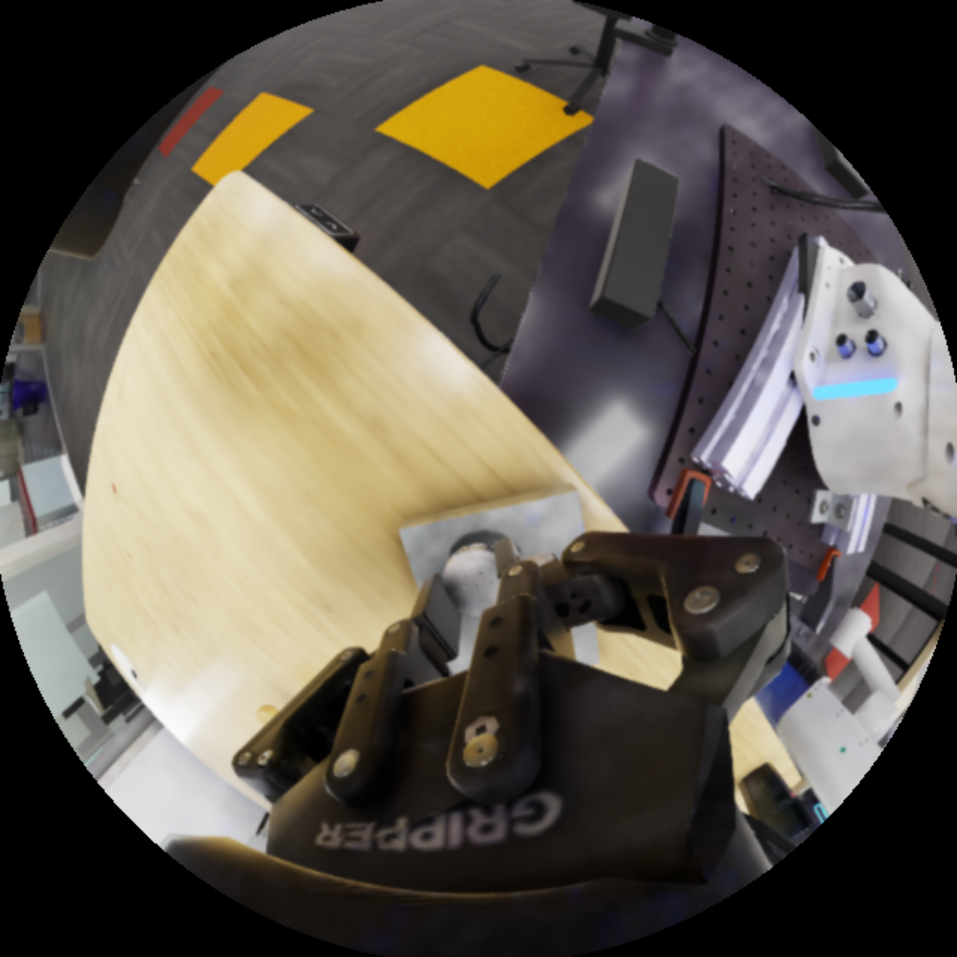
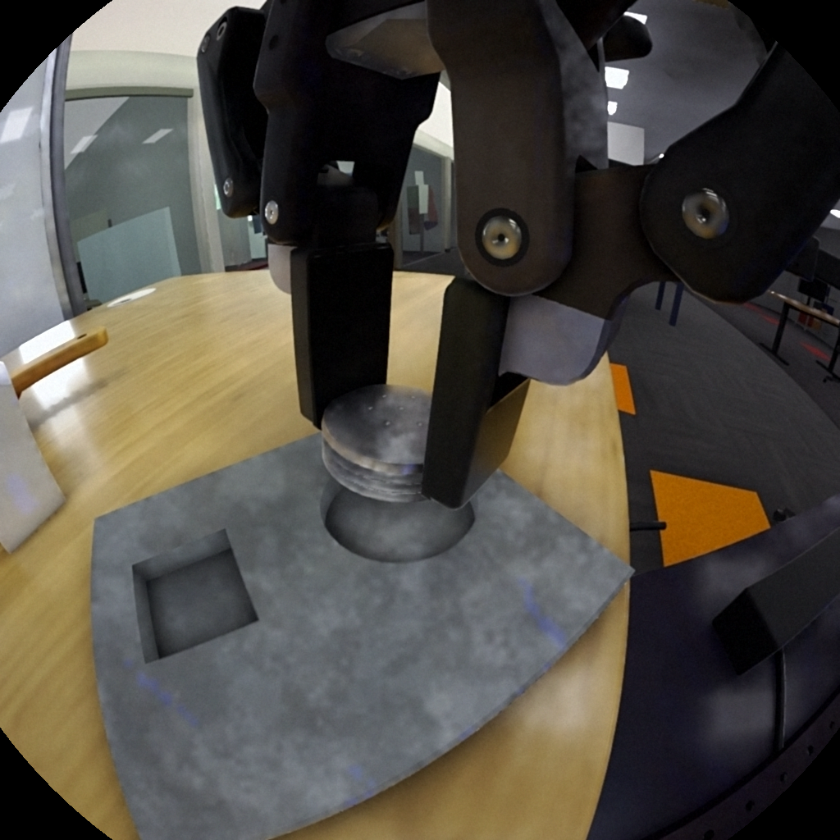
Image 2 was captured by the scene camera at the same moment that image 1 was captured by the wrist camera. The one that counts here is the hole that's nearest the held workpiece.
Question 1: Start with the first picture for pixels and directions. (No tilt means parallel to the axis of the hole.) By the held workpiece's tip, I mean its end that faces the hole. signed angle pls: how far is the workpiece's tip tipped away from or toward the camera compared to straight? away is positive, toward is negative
+8°
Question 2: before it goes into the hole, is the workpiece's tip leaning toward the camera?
no
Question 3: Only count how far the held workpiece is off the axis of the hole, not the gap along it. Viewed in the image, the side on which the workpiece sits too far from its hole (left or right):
Left
